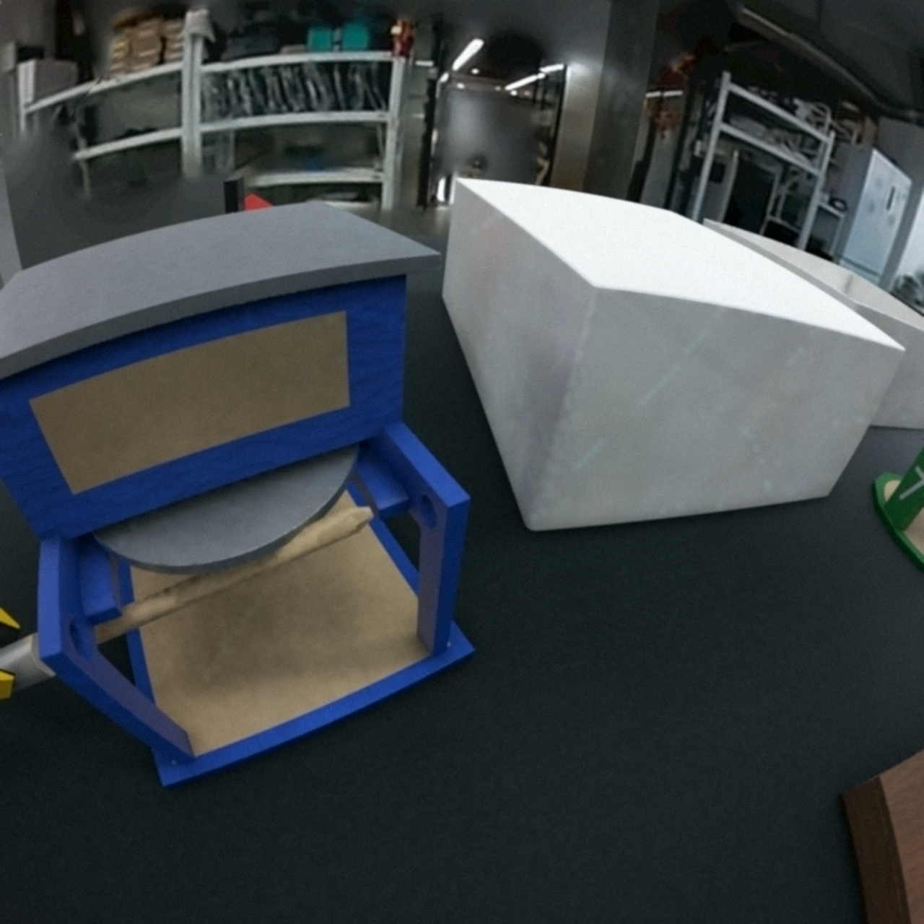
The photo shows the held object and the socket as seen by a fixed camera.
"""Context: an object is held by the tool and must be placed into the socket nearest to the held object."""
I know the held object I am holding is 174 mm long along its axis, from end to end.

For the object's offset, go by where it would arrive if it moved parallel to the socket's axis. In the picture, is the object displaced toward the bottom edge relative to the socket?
No

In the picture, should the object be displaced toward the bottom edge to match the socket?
Yes

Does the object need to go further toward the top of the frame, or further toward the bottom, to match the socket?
Further toward the bottom

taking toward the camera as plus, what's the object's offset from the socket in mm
-3 mm

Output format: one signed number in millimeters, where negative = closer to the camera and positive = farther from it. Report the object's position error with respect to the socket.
3

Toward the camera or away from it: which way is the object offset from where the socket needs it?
Away

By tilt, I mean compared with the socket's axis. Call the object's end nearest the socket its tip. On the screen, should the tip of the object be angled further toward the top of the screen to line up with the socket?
No

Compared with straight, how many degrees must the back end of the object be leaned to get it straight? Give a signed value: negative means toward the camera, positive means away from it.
-16.8°

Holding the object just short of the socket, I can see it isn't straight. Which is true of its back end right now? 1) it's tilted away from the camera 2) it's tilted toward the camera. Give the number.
1
